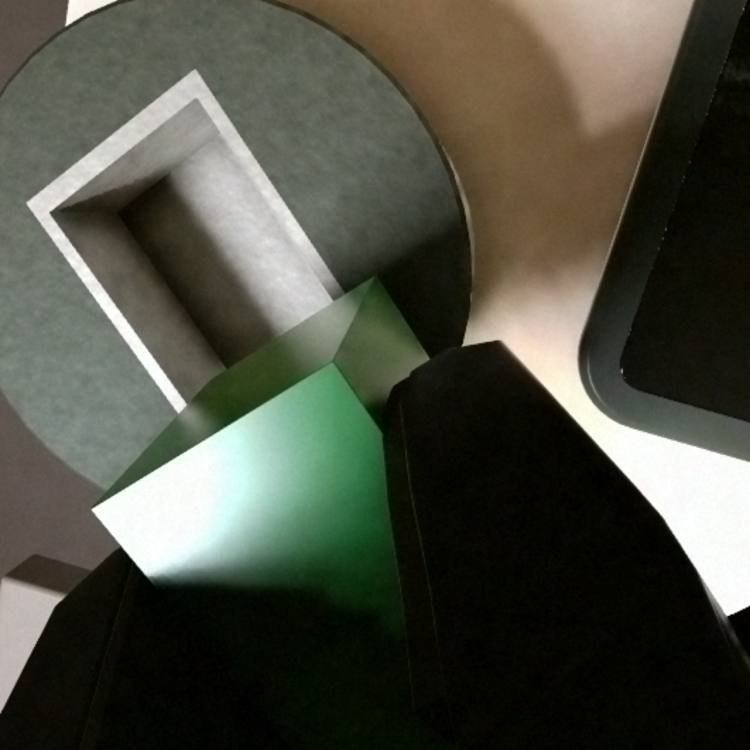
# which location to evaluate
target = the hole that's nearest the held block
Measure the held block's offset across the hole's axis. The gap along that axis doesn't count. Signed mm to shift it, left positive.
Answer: 25.5 mm
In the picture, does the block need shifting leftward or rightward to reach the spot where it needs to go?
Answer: It needs shifting leftward.
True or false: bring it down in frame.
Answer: False
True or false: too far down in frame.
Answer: True
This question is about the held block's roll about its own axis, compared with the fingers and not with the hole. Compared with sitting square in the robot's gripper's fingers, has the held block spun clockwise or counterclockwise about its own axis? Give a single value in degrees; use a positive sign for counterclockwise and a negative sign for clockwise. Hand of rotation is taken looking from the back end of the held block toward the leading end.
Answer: -1
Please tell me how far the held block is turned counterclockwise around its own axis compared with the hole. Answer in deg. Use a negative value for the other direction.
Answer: -2
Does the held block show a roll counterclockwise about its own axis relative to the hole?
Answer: no
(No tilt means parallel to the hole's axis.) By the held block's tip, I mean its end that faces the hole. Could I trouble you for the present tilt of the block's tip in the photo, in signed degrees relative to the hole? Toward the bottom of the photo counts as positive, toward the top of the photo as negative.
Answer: -6°
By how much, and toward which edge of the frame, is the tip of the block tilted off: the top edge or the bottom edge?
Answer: 6° toward the top edge
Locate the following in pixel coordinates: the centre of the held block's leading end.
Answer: (374, 450)
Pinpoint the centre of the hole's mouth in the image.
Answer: (205, 278)
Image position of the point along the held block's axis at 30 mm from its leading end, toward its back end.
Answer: (344, 571)
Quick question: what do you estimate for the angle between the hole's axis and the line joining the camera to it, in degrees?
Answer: 20°
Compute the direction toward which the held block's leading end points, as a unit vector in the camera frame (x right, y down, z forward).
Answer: [0.07, -0.36, 0.93]
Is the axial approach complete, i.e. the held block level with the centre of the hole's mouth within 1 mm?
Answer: no
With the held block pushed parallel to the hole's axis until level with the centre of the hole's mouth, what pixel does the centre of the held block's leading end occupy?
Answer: (384, 427)
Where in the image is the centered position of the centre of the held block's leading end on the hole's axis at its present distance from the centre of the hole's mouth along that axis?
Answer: (175, 286)
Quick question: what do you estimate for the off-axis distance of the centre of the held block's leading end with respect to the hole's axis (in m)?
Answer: 0.0332 m
